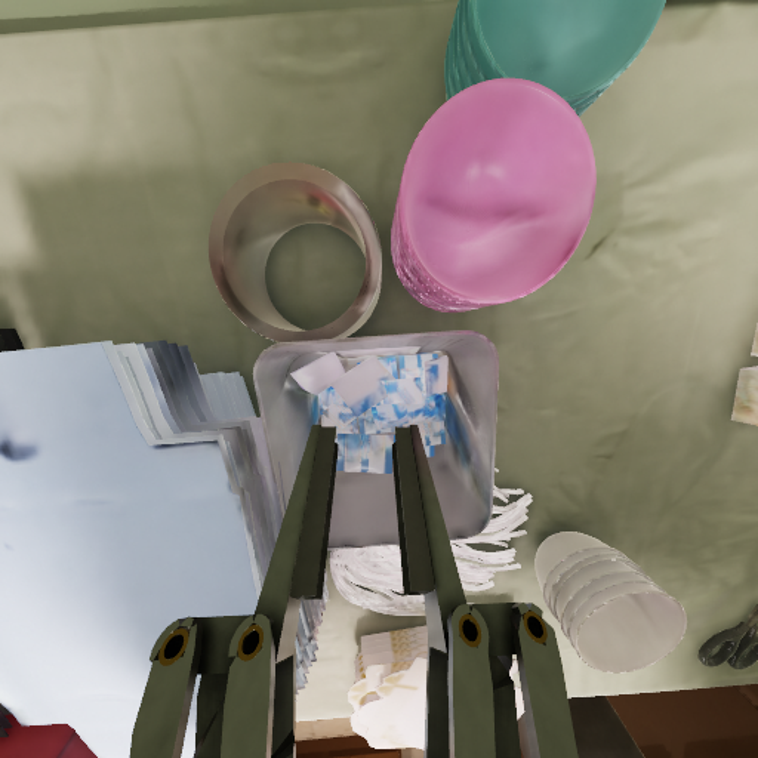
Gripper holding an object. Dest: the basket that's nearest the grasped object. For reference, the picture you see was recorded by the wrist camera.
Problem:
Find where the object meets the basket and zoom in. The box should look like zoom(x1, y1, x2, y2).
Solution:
zoom(150, 210, 610, 670)
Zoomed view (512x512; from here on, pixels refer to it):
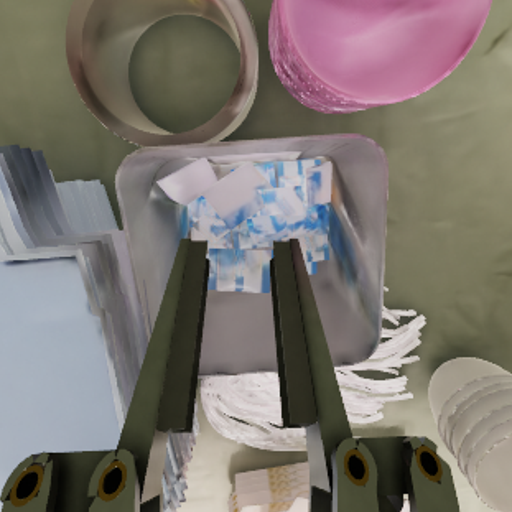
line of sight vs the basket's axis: 31 degrees

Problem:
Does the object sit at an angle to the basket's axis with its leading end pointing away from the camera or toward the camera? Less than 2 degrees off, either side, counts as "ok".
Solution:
away
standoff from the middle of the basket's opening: 4.2 mm
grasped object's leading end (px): (239, 269)
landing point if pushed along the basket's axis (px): (240, 264)
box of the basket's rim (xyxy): [113, 134, 386, 379]
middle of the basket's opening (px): (259, 269)
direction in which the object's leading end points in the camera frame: [-0.01, -0.10, 1.00]

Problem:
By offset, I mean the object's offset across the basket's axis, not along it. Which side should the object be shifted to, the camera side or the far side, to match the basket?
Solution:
The far side, 3.0 mm.

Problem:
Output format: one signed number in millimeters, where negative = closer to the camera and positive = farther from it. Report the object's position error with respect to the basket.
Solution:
-3.0
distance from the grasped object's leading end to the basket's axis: 10.7 mm
